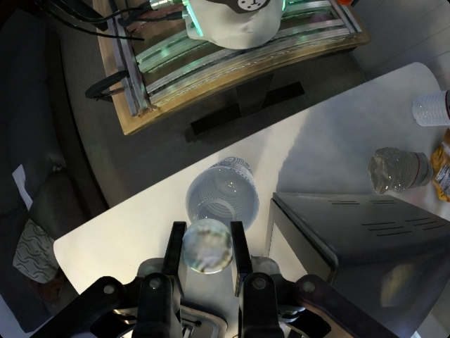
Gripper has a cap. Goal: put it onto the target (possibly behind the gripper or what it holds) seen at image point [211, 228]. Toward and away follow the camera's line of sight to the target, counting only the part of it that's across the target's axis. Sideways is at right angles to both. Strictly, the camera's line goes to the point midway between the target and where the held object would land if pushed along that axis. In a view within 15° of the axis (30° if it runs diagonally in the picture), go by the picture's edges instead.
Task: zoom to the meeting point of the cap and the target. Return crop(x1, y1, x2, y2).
crop(140, 170, 240, 270)
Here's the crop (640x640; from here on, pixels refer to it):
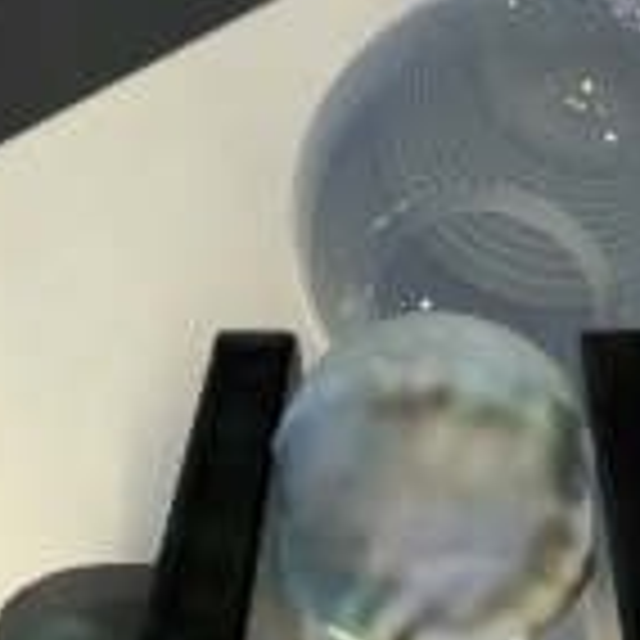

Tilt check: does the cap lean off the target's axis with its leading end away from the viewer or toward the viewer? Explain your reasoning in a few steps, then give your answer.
Leading end at [436, 461]
10 mm back along its center line: [434, 504]
If it were straight, that would be at [412, 520]
The difference has a component of 20.4 px toward the viewer
At about 10.23 px/mm, that's 20.4 / 10.23 = 2.0 mm
Its rear end leans asin(2.0 / 10) = 12° that way, so its leading end points away from the viewer
Answer: away

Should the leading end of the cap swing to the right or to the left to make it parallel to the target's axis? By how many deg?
6° right

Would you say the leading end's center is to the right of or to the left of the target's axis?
right

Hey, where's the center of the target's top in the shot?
[460, 373]

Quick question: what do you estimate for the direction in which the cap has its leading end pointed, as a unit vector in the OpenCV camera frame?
[-0.07, 0.02, 1.00]

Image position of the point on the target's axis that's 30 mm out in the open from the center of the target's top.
[391, 539]

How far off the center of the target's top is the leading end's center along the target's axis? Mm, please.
13.4 mm
